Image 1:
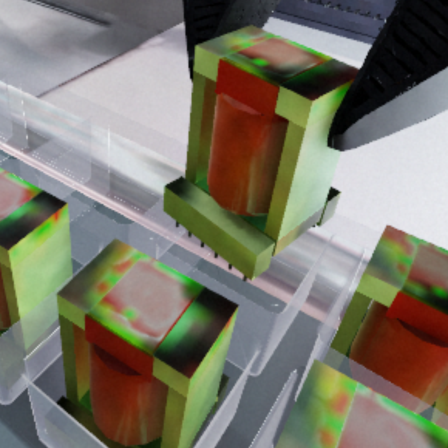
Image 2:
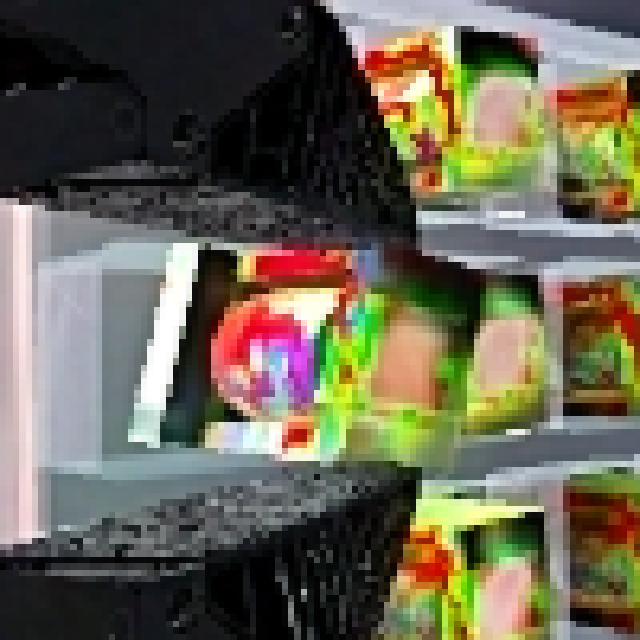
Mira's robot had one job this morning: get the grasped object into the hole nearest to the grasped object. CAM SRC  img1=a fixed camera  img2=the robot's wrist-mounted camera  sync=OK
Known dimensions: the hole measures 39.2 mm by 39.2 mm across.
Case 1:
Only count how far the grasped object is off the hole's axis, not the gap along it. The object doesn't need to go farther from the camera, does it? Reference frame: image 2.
No, it doesn't.
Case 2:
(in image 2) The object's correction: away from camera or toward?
Toward the camera.
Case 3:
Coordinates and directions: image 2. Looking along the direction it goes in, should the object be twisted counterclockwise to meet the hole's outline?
Yes.
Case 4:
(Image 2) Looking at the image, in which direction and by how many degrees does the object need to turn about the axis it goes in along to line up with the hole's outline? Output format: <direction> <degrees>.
counterclockwise 12
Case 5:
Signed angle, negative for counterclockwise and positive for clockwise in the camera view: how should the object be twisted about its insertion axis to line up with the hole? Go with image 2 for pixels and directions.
-12°
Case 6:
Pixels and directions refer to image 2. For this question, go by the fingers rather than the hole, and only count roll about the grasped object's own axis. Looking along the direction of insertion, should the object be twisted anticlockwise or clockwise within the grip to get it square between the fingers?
anticlockwise
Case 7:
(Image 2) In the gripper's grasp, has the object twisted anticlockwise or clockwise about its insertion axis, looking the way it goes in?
Clockwise
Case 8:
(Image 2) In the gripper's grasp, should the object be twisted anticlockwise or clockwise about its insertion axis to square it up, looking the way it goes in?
Anticlockwise
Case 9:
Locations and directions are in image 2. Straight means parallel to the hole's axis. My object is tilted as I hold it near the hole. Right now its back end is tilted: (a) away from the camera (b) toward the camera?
a
